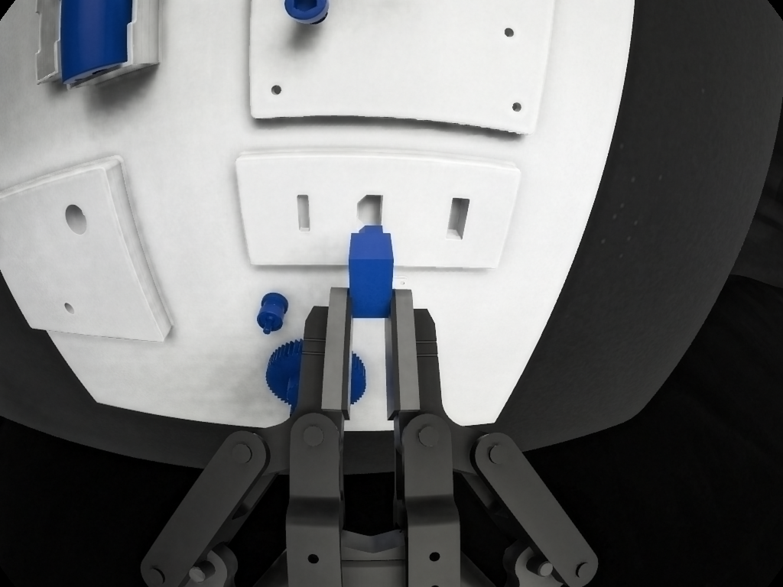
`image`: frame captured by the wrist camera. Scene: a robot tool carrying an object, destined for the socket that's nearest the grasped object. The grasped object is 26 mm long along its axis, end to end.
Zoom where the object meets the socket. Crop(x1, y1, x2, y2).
crop(290, 190, 430, 330)
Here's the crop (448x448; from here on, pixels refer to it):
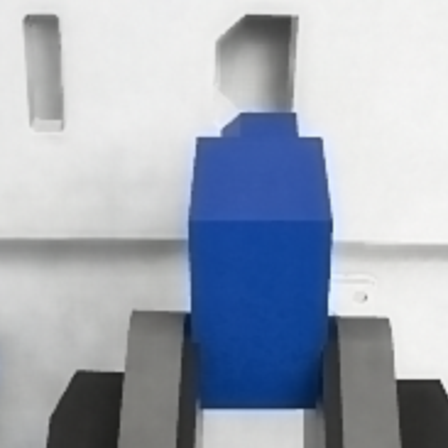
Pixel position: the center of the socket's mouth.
(254,83)
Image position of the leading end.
(258,180)
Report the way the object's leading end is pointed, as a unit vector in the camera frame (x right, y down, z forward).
[-0.06, -0.60, 0.80]
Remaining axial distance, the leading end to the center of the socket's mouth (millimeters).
23 mm
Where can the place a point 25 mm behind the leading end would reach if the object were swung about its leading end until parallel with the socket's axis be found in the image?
(264,314)
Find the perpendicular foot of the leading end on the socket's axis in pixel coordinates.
(258,167)
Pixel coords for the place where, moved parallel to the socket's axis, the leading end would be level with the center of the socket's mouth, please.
(254,94)
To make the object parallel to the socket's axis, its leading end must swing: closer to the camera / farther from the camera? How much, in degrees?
Closer, 0.5°
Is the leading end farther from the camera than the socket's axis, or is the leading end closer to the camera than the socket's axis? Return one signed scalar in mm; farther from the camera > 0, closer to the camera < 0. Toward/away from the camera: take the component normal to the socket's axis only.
2
